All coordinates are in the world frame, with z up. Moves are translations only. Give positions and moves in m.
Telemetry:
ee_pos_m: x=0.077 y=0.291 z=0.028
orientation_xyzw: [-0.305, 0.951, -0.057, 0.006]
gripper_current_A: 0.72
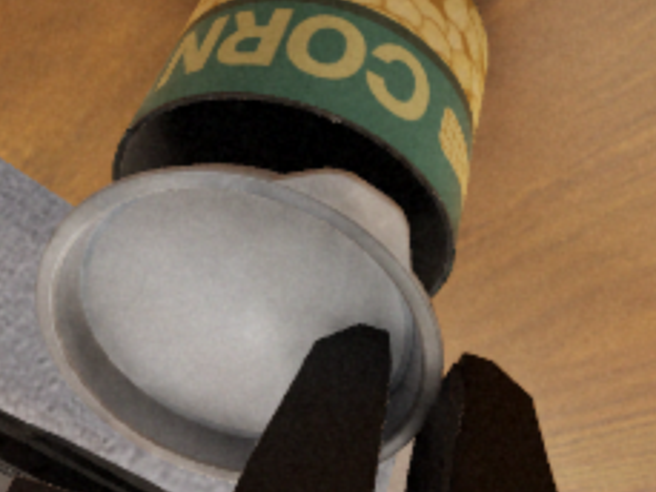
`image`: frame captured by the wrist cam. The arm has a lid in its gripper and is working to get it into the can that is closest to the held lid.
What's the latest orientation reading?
[-0.305, 0.951, -0.057, 0.006]

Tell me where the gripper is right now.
x=0.077 y=0.291 z=0.028

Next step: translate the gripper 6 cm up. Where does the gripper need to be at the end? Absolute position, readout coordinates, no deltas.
x=0.077 y=0.291 z=0.088

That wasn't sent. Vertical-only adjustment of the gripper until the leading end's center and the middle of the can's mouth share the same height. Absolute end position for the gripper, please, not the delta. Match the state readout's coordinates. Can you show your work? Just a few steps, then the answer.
Now at x=0.077 y=0.291 z=0.028
Move by x=0.000 y=0.000 z=-0.020
x: 0.077 + 0.000 = 0.077
y: 0.291 + 0.000 = 0.291
z: 0.028 - 0.020 = 0.008
So: x=0.077 y=0.291 z=0.008
